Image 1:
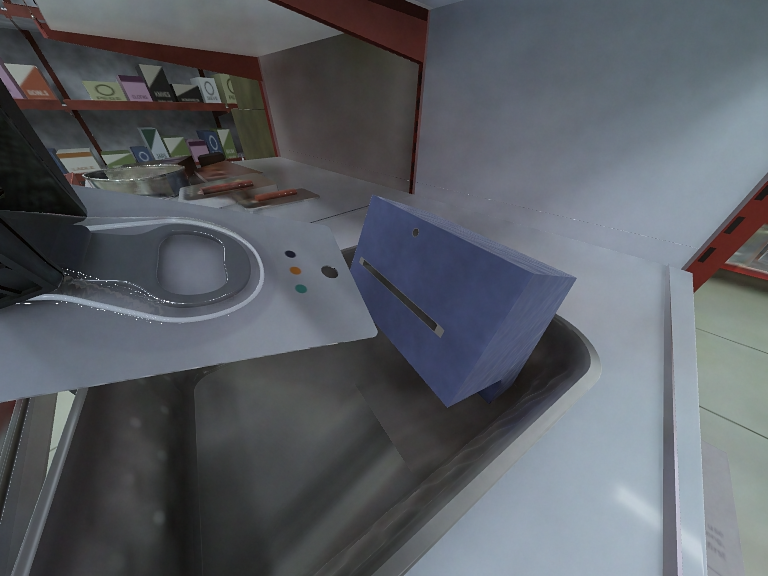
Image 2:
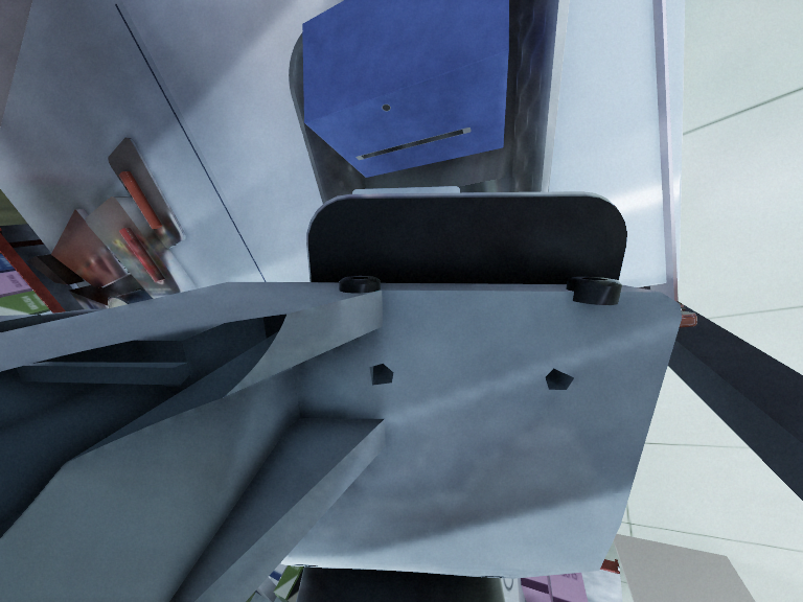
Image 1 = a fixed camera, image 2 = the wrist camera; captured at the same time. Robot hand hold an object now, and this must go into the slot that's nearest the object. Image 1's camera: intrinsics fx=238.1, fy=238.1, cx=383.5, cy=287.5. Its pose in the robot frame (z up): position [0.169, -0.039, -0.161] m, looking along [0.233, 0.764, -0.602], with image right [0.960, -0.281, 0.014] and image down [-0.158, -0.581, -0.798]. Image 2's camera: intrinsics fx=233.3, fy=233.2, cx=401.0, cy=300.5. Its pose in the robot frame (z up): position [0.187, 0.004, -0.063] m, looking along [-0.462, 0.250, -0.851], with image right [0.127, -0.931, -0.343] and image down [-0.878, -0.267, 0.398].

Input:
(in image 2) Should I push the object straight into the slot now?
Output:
Not yet. Twist the object 19.2° anticlockwise, as seen from its back end. Move the object 2.1 mm to the right and 10.7 mm away from the viewer. Then push it straight in.
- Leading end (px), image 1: (350, 272)
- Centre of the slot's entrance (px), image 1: (393, 289)
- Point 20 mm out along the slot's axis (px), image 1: (366, 289)
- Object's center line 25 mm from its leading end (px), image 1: (299, 271)
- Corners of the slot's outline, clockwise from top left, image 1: (364, 259), (437, 324), (434, 331), (362, 264)
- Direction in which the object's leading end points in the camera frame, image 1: [0.78, -0.01, 0.63]
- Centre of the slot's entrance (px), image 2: (408, 145)
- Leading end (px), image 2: (405, 187)
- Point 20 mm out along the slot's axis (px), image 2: (408, 174)
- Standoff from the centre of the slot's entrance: 34.5 mm
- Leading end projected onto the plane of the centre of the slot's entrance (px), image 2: (405, 135)
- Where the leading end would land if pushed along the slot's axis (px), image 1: (401, 275)
